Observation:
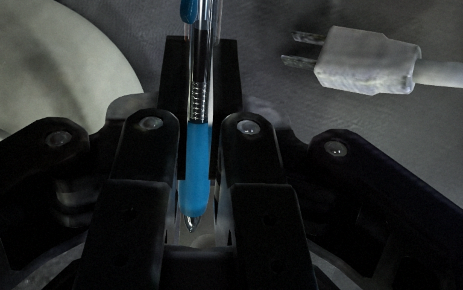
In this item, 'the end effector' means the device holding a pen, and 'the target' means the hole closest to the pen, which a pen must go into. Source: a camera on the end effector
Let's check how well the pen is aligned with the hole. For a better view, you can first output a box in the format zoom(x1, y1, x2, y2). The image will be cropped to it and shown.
zoom(130, 150, 270, 290)
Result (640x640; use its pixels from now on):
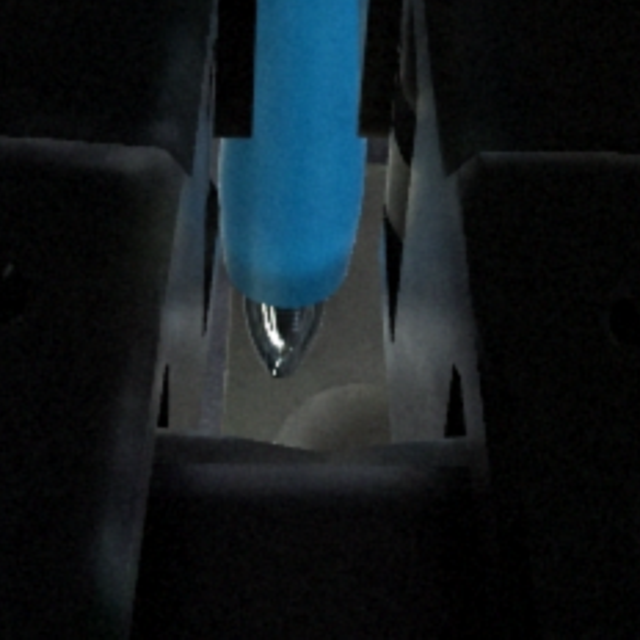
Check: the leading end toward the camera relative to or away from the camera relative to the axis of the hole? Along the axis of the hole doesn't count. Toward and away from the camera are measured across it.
away
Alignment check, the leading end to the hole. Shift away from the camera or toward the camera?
toward
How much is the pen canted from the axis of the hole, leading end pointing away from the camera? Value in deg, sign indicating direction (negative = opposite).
-6
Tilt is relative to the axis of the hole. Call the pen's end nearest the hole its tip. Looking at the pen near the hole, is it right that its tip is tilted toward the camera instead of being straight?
Yes
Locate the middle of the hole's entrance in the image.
(362,460)
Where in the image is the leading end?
(281,365)
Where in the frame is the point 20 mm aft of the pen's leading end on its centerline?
(289,193)
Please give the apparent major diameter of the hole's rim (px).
181
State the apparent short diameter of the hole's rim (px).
156
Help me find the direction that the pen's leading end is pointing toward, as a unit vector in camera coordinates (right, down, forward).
[-0.08, 0.76, 0.64]
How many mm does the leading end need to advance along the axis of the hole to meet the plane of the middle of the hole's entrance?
5.9 mm
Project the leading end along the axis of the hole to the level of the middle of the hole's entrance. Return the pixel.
(280,405)
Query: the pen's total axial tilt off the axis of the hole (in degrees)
6
